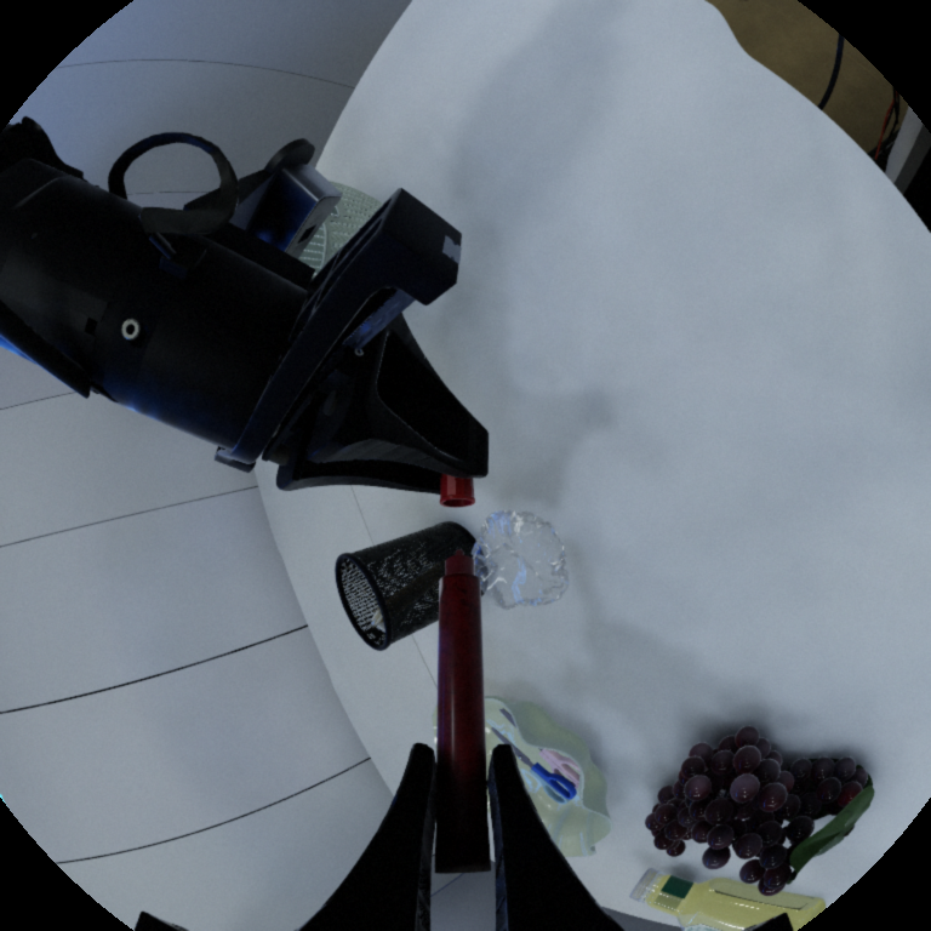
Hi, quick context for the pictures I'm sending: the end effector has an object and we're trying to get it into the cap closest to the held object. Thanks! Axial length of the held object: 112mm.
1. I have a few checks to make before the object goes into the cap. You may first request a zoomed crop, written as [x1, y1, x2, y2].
[320, 430, 560, 670]
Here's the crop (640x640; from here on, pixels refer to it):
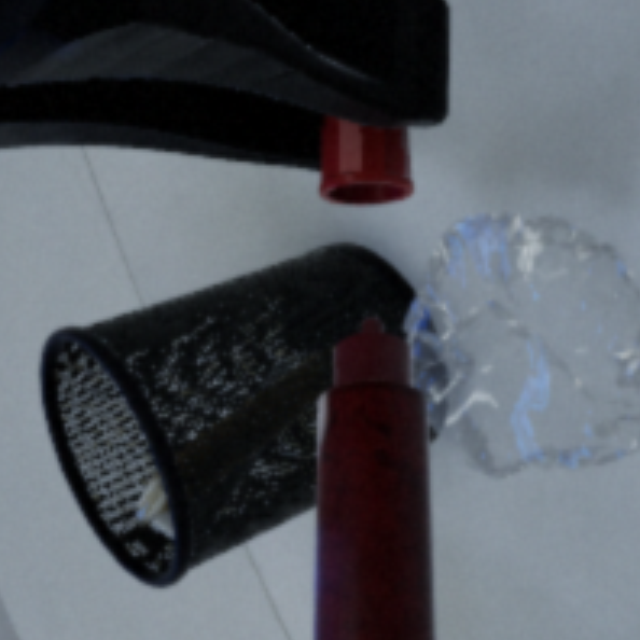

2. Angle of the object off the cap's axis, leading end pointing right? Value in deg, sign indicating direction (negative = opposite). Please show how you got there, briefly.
Leading end at (372,318)
30 mm back along its center line: (374,523)
If it were straight, that would be at (380,534)
The difference has a component of 6.0 px left
At about 7.76 px/mm, that's 6.0 / 7.76 = 0.8 mm
Its rear end leans asin(0.8 / 30) = 2° that way, so its leading end points right
So: 2

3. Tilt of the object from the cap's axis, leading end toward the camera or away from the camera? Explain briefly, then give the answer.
If it were straight, the object would be seen about 82° from end-on
It's seen about 60° from end-on
Its rear end leans 82 - 60 = 22° toward the camera, so its leading end points away from the camera
So: Away

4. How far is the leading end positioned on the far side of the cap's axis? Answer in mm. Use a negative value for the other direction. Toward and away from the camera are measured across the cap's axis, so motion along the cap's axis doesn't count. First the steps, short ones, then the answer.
Leading end at (372,318), cap at (366,193)
Gap along the axis ≈ 20.4 mm
Pushed straight in, it lands at (368,176)
Its miss has a component of 17.4 px toward the camera
Scale that way ≈ 1.78 px/mm
Offset = 17.4 / 1.78 = 9.8 mm
So: -9.8

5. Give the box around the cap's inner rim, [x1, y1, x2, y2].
[327, 183, 405, 203]

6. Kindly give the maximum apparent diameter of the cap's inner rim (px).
78 px

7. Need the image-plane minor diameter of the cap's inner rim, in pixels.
20 px

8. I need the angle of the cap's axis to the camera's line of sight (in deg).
75°

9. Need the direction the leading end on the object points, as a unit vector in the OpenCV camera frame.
[-0.01, -0.74, 0.68]

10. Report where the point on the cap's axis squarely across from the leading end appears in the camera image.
(371,327)
